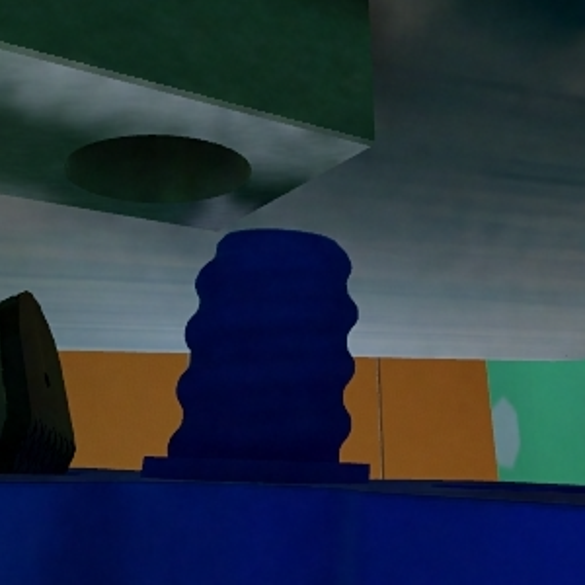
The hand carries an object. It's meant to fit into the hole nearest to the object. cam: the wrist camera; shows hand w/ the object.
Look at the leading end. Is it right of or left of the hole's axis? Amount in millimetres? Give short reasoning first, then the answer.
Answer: Leading end at (283, 241), hole at (159, 171)
Gap along the axis ≈ 5.4 mm
Pushed straight in, it lands at (284, 203)
Its miss has a component of 126.2 px right
Scale that way ≈ 7.69 px/mm
Offset = 126.2 / 7.69 = 16.4 mm
Answer: 16.4 mm right
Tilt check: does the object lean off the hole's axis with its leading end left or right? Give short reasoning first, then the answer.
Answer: Leading end at (283, 241)
30 mm back along its center line: (257, 496)
If it were straight, that would be at (280, 495)
The difference has a component of 21.2 px left
At about 8.51 px/mm, that's 21.2 / 8.51 = 2.5 mm
Its back end leans asin(2.5 / 30) = 5° that way, so its leading end points right
Answer: right
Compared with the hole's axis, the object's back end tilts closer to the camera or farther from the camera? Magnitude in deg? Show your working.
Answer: If it were straight, the object would be seen about 72° from end-on
It's seen about 79° from end-on
Its back end leans 79 - 72 = 7° farther from the camera, so its leading end points closer to the camera
Answer: 7° farther
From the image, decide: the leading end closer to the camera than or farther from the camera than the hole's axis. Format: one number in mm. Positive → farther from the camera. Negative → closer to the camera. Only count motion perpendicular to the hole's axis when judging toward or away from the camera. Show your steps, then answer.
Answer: Leading end at (283, 241), hole at (159, 171)
Gap along the axis ≈ 5.4 mm
Pushed straight in, it lands at (284, 203)
Its miss has a component of 31.4 px farther from the camera
Scale that way ≈ 2.74 px/mm
Offset = 31.4 / 2.74 = 11.5 mm
Answer: 11.5
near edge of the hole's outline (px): (155, 134)
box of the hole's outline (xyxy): [63, 134, 251, 203]
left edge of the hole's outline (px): (63, 171)
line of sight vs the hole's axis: 68°
